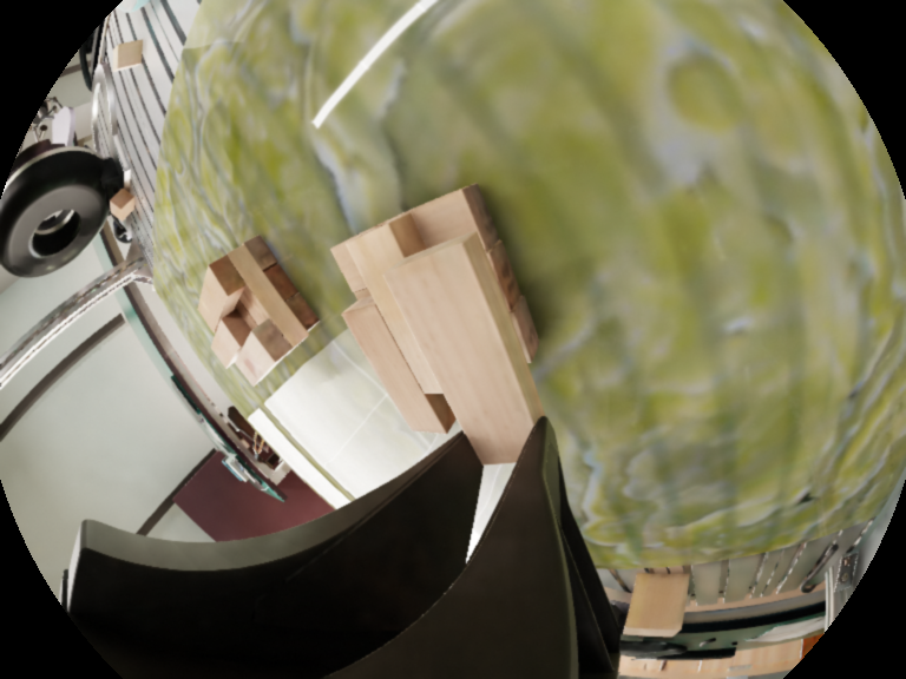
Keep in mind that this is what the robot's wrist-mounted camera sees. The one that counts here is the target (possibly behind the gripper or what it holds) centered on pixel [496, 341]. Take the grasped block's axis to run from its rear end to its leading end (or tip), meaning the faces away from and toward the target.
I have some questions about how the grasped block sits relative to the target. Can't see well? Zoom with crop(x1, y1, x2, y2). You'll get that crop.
crop(340, 150, 700, 510)
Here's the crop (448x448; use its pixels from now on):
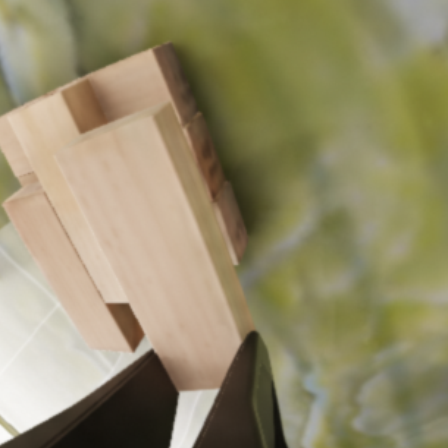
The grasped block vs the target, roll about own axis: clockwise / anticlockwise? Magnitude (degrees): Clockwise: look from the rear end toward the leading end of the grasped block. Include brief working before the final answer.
Across its leading end, its midline runs from (141, 260) to (226, 242)
Matched to the target, that would run from (140, 259) to (226, 243)
So it's rolled about 2° anticlockwise
So: Anticlockwise, 2 degrees
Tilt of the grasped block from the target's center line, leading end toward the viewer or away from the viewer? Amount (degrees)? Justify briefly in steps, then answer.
Leading end at (181, 252)
10 mm back along its center line: (173, 274)
If it were straight, that would be at (167, 276)
The difference has a component of 4.2 px toward the viewer
At about 2.89 px/mm, that's 4.2 / 2.89 = 1.5 mm
Its rear end leans asin(1.5 / 10) = 9° that way, so its leading end points away from the viewer
So: Away, 9 degrees
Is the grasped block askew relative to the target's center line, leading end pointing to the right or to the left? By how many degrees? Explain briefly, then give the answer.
Leading end at (181, 252)
10 mm back along its center line: (173, 274)
If it were straight, that would be at (167, 276)
The difference has a component of 4.1 px to the right
At about 4.18 px/mm, that's 4.1 / 4.18 = 1.0 mm
Its rear end leans asin(1.0 / 10) = 6° that way, so its leading end points to the left
So: Left, 6 degrees
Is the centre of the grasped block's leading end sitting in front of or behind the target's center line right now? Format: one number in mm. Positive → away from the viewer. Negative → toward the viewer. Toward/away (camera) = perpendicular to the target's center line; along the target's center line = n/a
-14.7
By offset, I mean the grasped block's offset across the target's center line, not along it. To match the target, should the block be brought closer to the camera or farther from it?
Farther
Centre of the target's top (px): (194, 238)
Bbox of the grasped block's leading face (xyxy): [80, 99, 262, 356]
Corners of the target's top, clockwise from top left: (148, 211), (218, 200), (240, 266), (174, 270)
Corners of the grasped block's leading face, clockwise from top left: (80, 134), (170, 99), (262, 347), (187, 356)
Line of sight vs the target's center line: 40 degrees
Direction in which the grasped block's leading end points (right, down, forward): [0.29, -0.50, 0.82]
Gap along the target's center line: 24.7 mm
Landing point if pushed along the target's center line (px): (210, 204)
